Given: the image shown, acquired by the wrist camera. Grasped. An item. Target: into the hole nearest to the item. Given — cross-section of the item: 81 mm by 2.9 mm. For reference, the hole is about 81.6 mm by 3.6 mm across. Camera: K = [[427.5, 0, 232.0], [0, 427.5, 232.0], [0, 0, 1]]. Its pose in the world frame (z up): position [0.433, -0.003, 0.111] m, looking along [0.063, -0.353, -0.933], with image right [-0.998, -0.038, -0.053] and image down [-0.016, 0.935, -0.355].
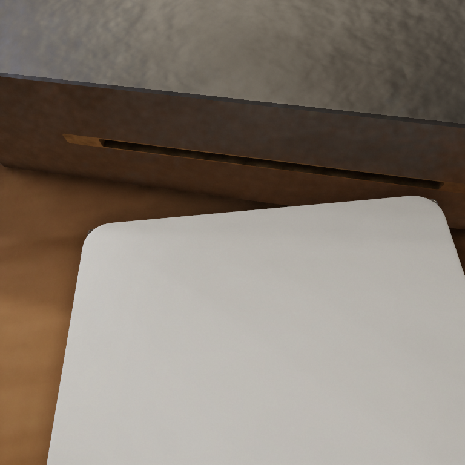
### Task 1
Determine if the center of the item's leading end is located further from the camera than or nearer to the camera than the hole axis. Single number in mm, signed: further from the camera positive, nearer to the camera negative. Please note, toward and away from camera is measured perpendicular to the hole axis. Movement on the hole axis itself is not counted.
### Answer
2.0
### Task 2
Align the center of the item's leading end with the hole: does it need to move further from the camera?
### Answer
no
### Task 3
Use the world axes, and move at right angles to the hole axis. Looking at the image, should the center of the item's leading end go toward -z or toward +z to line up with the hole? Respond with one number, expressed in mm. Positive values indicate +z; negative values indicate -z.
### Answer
2.0
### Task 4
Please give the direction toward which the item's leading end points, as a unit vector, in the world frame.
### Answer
[0.08, -0.98, -0.16]
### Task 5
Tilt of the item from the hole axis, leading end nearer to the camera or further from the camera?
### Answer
further
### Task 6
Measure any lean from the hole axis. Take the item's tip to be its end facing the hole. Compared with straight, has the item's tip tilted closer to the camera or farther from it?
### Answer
Farther from the camera.
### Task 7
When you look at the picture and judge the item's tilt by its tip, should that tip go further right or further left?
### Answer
The tip should go further right.
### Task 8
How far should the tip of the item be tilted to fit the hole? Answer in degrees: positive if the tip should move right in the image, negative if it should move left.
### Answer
+11°
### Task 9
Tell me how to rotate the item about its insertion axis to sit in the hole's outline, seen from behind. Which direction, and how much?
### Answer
Clockwise, 4 degrees
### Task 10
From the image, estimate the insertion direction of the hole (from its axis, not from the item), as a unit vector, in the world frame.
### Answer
[-0.14, -0.99, 0.00]
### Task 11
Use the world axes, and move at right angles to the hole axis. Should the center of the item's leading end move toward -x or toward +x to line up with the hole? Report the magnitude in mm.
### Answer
0.0 mm
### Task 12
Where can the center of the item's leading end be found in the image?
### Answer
(255, 212)
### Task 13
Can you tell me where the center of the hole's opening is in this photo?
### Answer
(263, 163)
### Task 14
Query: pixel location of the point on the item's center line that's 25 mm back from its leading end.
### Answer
(263, 315)
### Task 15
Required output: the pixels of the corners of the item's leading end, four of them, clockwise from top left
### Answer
(97, 223), (423, 193), (420, 200), (102, 229)
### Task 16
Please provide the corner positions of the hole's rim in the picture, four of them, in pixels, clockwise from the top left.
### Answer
(97, 138), (445, 182), (439, 189), (102, 146)
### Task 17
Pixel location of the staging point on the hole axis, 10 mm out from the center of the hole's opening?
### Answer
(257, 201)
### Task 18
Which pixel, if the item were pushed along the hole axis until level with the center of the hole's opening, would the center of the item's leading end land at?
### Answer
(263, 167)
